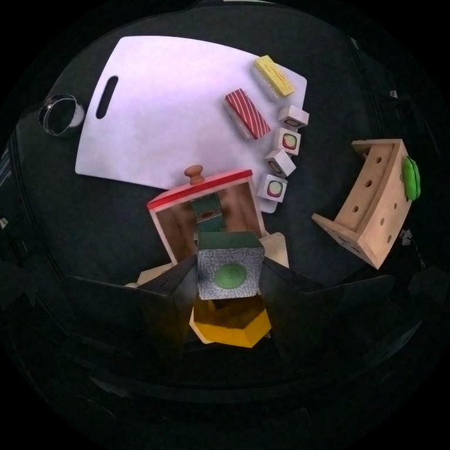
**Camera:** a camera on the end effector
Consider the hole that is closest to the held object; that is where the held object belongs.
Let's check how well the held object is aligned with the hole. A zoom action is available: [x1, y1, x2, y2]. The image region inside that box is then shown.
[160, 200, 340, 380]
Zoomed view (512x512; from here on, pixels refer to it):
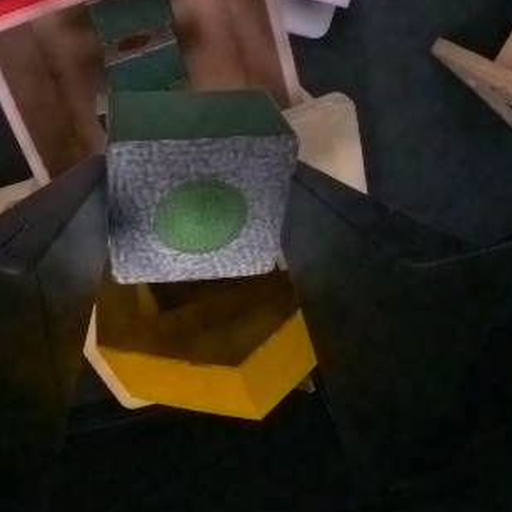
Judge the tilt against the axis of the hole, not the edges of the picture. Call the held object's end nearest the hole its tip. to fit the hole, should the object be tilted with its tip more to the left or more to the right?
right
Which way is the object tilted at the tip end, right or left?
Left
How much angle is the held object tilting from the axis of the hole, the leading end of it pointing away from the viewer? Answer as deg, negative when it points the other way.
5
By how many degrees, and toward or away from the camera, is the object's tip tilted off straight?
5 degrees, away from the camera.
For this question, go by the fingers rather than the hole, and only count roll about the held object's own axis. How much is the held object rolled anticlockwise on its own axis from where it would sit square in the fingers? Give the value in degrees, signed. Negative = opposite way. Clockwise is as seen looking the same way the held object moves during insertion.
6
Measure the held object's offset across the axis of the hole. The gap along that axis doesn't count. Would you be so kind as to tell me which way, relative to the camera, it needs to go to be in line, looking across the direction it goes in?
Away from the camera
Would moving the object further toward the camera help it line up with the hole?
No
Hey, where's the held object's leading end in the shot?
(188, 249)
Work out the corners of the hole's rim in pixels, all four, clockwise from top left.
(133, 255), (262, 212), (290, 268), (140, 318)
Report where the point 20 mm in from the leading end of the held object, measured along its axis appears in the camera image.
(192, 181)
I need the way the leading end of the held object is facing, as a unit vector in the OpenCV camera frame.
[-0.03, 0.93, 0.37]
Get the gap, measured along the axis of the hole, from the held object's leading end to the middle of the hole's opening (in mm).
15.9
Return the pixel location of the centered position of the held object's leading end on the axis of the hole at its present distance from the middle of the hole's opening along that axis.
(189, 220)
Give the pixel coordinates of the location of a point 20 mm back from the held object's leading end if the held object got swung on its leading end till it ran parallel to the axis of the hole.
(162, 184)
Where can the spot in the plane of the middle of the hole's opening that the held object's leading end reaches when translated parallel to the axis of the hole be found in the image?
(206, 292)
